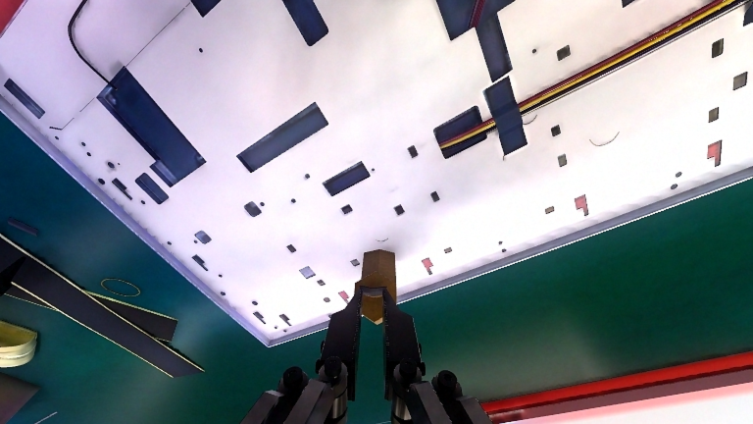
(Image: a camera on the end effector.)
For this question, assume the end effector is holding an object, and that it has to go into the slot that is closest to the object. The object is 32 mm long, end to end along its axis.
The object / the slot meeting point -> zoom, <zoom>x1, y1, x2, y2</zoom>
<zoom>330, 250, 430, 350</zoom>
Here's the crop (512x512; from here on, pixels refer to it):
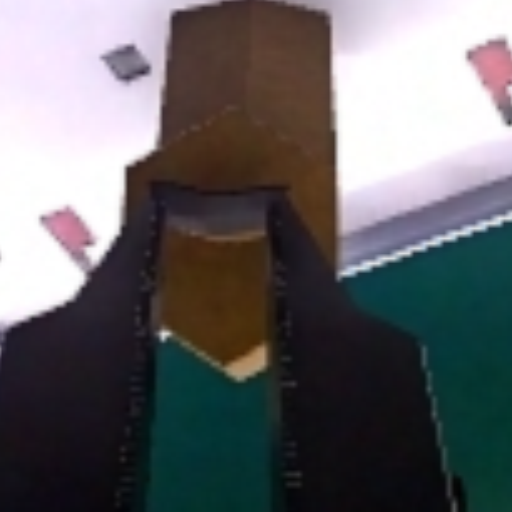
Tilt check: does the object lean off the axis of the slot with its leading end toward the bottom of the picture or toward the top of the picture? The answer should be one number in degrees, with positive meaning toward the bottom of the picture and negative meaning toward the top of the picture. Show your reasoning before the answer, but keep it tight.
Leading end at (214, 229)
30 mm back along its center line: (219, 190)
If it were straight, that would be at (191, 186)
The difference has a component of 4.5 px toward the bottom of the picture
At about 9.43 px/mm, that's 4.5 / 9.43 = 0.5 mm
Its tail end leans asin(0.5 / 30) = 1° that way, so its leading end points toward the top of the picture
Answer: -1
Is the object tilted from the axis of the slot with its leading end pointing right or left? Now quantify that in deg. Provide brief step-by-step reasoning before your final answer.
Leading end at (214, 229)
30 mm back along its center line: (219, 190)
If it were straight, that would be at (191, 186)
The difference has a component of 28.1 px right
At about 9.16 px/mm, that's 28.1 / 9.16 = 3.1 mm
Its tail end leans asin(3.1 / 30) = 6° that way, so its leading end points left
Answer: 6° left
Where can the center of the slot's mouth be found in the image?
(228, 232)
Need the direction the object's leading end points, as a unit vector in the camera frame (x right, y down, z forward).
[-0.03, 0.43, 0.90]
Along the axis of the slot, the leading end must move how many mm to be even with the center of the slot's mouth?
Unclear from nearly end-on: about 0 to 19 mm. A side view would help.
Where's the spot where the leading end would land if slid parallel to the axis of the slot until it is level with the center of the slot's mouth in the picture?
(217, 233)
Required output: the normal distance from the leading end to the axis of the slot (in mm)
1.5
